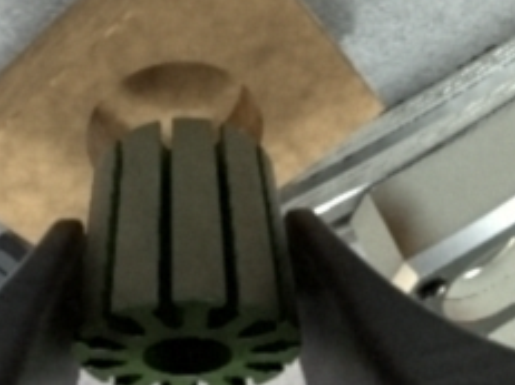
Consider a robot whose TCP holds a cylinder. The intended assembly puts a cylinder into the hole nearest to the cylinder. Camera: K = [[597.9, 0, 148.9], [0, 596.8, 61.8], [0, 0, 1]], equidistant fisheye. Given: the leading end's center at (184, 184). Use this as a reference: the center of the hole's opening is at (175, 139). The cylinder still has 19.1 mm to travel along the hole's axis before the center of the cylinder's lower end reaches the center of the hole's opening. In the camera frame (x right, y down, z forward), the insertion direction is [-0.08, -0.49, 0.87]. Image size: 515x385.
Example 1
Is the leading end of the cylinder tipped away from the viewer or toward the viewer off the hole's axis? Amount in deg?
toward, 5 deg
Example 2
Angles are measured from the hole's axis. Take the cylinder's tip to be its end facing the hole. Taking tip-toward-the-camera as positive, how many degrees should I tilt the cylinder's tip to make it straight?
-5 degrees
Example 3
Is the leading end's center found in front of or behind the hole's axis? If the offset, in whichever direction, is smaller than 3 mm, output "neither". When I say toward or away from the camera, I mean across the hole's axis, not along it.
neither
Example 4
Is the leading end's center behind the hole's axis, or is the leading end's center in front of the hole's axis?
in front
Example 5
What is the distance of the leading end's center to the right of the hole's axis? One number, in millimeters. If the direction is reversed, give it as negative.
-0.2
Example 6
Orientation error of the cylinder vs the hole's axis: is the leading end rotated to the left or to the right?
right
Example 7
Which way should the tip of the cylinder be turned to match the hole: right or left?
Left
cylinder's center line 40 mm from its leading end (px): (187, 346)
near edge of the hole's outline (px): (160, 63)
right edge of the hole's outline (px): (263, 121)
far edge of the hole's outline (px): (188, 203)
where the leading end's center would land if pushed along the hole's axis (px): (173, 134)
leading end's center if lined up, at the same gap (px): (186, 190)
